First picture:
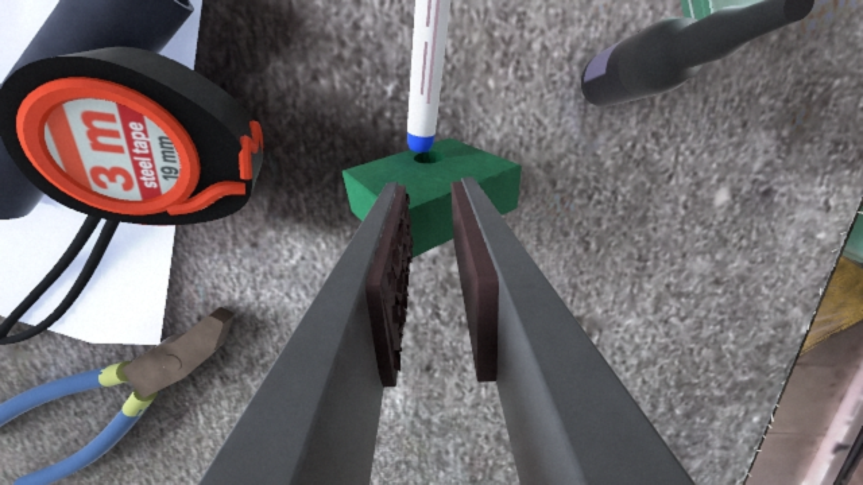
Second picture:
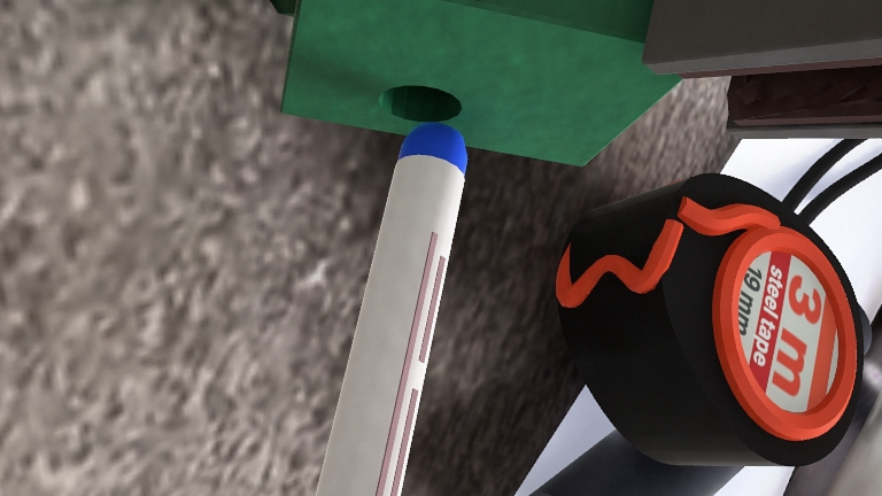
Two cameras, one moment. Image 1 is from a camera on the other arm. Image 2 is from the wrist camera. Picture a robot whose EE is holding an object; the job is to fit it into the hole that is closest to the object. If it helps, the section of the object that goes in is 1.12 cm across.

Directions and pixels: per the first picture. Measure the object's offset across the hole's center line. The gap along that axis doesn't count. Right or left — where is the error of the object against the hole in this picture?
Left

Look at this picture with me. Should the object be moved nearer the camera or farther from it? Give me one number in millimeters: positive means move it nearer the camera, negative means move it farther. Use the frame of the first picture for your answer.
-1 mm

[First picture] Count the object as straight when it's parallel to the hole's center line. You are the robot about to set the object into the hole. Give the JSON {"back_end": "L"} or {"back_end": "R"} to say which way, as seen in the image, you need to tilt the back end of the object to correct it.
{"back_end": "L"}

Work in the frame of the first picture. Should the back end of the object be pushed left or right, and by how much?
Left, 10°

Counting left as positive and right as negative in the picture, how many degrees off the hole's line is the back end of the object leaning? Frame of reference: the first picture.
-10°
